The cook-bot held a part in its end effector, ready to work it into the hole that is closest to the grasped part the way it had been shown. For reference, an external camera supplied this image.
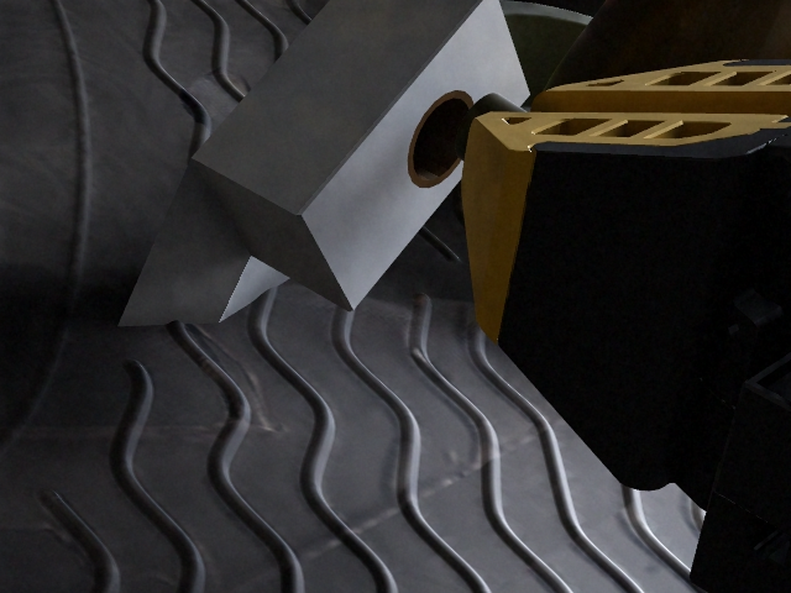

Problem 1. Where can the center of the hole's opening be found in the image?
(442, 139)

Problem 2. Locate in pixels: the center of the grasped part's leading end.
(478, 125)

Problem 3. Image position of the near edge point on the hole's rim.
(420, 129)

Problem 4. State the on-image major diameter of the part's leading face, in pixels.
76 px

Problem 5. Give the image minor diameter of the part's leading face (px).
35 px

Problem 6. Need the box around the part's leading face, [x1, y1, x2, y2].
[453, 91, 502, 159]

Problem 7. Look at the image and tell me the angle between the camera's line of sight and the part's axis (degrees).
62 degrees

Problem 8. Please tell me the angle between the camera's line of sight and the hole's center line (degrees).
58 degrees

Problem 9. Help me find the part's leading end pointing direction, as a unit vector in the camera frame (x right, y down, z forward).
[-0.74, -0.49, 0.45]

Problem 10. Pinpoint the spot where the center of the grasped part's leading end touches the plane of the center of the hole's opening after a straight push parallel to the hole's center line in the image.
(455, 114)

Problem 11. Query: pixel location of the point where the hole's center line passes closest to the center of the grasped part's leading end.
(464, 150)

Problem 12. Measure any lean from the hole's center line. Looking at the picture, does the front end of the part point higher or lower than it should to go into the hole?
higher

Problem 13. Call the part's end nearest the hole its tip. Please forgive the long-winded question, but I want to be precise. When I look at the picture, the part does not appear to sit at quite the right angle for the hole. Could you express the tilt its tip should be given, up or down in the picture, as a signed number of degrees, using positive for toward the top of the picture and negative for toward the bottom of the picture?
-4°

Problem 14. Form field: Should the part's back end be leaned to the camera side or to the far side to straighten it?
The back end should be leaned 3° to the camera side.

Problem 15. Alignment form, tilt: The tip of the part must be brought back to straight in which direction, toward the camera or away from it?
The tip must be brought back 3° away from the camera.

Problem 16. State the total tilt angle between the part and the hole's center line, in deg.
5 degrees
